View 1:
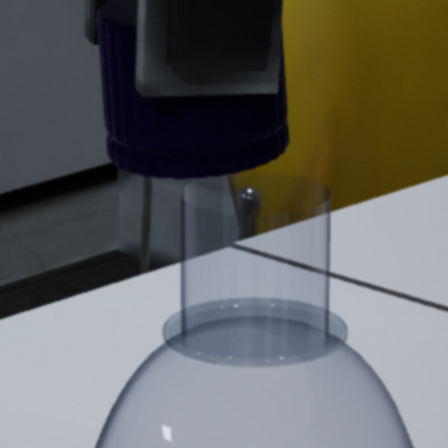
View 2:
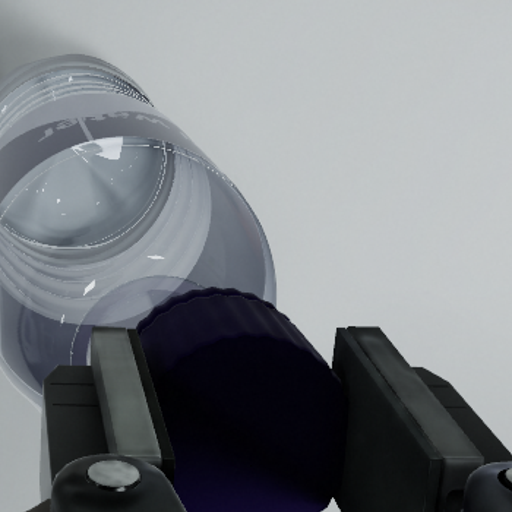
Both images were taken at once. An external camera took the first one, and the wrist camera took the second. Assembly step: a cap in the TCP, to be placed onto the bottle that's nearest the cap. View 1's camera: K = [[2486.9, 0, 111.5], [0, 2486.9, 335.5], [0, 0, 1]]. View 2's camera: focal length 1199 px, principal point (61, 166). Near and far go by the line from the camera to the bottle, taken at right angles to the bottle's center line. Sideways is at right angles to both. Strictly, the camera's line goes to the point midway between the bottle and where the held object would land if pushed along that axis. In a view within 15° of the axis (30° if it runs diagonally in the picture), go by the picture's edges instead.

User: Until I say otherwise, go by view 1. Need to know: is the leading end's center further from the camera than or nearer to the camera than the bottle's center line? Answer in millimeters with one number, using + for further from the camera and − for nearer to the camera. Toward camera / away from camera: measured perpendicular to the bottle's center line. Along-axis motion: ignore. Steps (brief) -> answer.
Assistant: View 1: leading end at (198, 151), bottle at (254, 326)
View 2: leading end at (212, 381), bottle at (157, 360)
Let g be the gap along the axis, d the offset away from view 1's camera, and s the offset to the right in view 1
s ≈ -9.3 mm
In view 1 it looks 28.8 mm out along the axis: 0.94 g + 0.34 d = 28.8
In view 2 it looks 6.3 mm across the axis (right is positive): 0.76 d - 0.65 s = 6.3
Solving: g = 30.5 mm, d = 0.3 mm
Final answer: +0.3
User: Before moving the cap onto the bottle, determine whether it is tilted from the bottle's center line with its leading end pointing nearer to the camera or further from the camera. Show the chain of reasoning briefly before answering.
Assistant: If it were straight, the cap would be seen about 74° from end-on
It's seen about 72° from end-on
Its tail end leans 74 - 72 = 2° nearer to the camera, so its leading end points further from the camera
Final answer: further
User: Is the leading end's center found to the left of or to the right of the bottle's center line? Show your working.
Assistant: Leading end at (198, 151), bottle at (254, 326)
Gap along the axis ≈ 30.5 mm
Pushed straight on, it lands at (199, 326)
Its miss has a component of 55.6 px to the left
Scale that way ≈ 5.96 px/mm
Offset = 55.6 / 5.96 = 9.3 mm
Final answer: left
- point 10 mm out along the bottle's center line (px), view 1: (255, 270)
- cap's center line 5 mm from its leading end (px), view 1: (196, 121)
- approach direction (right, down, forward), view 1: [0.02, 0.94, 0.34]
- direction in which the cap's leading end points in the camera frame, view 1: [0.08, 0.92, 0.38]
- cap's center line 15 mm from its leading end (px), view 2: (231, 416)
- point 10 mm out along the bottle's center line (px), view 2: (167, 382)
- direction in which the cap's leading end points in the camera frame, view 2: [-0.06, -0.15, 0.99]
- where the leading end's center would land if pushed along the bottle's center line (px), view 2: (176, 313)
